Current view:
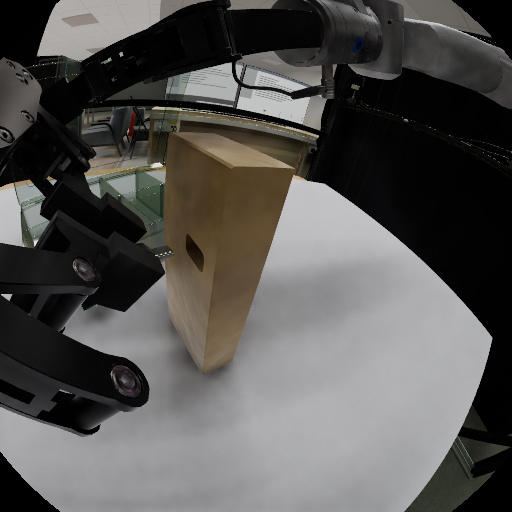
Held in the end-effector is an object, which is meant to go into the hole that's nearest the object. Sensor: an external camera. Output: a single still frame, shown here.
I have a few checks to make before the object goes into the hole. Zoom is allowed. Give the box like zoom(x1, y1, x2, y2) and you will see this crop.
zoom(120, 200, 220, 300)
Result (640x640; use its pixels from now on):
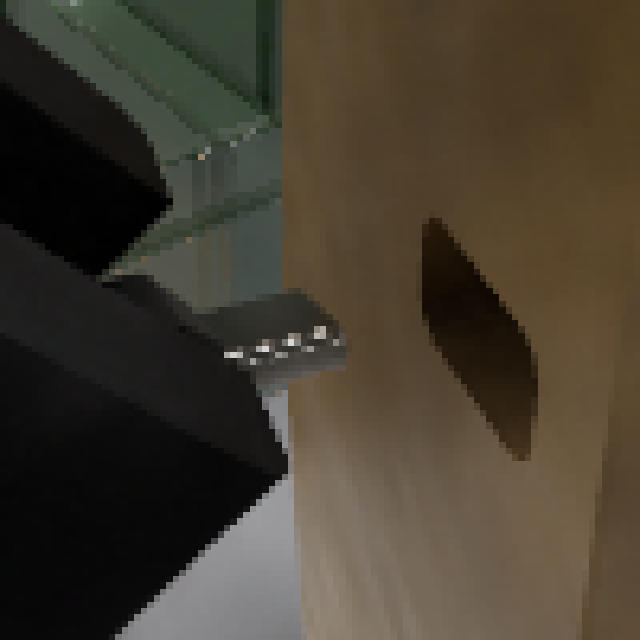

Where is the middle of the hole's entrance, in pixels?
(473,335)

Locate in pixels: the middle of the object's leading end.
(323,326)

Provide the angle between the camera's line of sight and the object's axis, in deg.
75

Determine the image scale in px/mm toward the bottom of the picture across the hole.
18.7

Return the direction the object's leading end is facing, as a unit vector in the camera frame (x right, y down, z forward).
[0.77, -0.23, 0.59]

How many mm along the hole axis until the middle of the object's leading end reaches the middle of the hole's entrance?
8 mm

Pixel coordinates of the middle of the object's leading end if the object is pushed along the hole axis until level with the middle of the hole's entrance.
(454,295)

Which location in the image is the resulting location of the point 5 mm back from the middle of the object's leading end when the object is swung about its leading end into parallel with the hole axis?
(234,347)

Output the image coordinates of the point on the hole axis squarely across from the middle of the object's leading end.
(341,368)

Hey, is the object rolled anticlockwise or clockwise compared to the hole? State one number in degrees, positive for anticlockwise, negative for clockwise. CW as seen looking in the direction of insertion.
+19

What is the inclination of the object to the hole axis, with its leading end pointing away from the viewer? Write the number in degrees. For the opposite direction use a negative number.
0

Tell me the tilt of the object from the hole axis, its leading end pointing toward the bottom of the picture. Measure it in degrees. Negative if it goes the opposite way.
0

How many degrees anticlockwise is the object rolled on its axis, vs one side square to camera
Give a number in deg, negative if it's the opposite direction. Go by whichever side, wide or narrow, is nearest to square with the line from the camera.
-21

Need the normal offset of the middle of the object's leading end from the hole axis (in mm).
3

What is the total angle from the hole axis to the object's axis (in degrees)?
0
